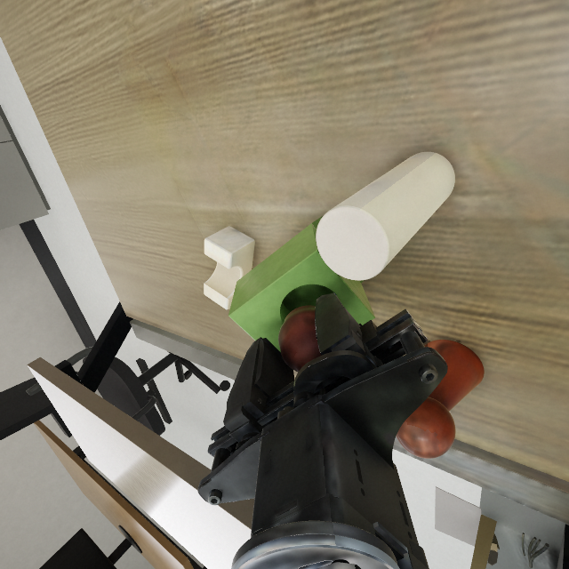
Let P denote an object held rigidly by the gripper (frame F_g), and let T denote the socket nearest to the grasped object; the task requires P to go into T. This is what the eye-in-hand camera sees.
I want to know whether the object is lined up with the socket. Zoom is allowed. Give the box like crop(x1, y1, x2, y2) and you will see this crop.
crop(210, 250, 350, 390)
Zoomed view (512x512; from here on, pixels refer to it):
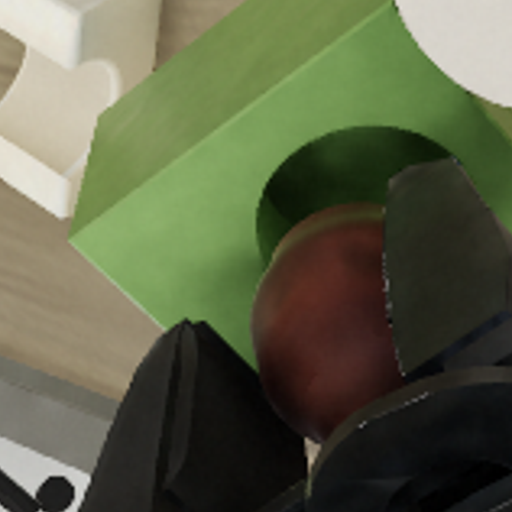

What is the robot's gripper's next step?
Swing the object's back end 4 deg left and 6 deg towards the camera, pivoting on its leading end. Shift the object 2.9 mm right and 6.5 mm towards the camera. Then guide it straight in.

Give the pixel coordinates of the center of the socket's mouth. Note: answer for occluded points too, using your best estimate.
(368, 225)

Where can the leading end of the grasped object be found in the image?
(354, 271)

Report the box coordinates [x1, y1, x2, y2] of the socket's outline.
[256, 126, 481, 316]

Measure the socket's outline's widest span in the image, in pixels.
226 px

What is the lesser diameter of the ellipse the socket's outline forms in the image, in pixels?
190 px

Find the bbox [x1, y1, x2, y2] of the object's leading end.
[266, 200, 442, 337]

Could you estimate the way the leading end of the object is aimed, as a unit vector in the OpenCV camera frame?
[-0.08, -0.55, 0.83]

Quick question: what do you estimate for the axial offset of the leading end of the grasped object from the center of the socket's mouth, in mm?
1.9 mm

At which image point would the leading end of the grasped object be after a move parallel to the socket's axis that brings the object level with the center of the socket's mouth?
(353, 264)
